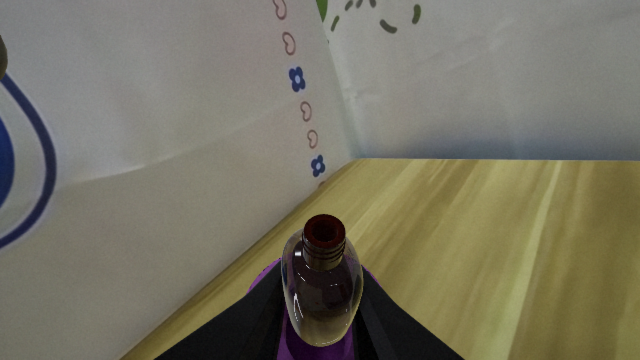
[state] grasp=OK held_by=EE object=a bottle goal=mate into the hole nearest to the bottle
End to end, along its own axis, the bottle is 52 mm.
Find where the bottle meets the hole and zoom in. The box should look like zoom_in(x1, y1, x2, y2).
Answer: zoom_in(190, 150, 400, 360)
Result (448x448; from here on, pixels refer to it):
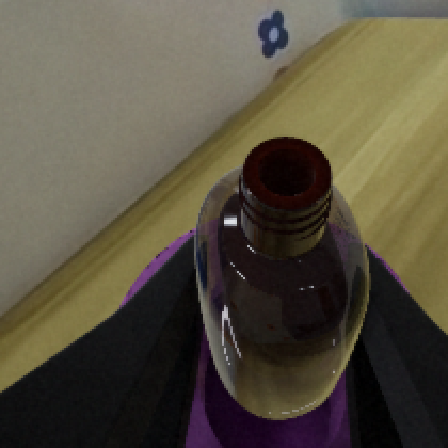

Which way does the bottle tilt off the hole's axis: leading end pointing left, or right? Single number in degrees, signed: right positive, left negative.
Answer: 0

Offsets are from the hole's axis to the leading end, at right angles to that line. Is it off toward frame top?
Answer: Yes

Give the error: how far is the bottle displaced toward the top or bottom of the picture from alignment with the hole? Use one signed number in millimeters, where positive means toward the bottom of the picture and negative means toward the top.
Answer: -4.2 mm

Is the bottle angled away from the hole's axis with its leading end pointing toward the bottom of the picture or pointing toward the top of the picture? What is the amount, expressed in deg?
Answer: down, 6°
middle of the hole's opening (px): (270, 364)
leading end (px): (273, 330)
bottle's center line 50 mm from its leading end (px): (286, 181)
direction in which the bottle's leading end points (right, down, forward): [-0.04, 0.72, 0.69]
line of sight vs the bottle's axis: 22°
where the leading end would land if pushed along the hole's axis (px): (272, 342)
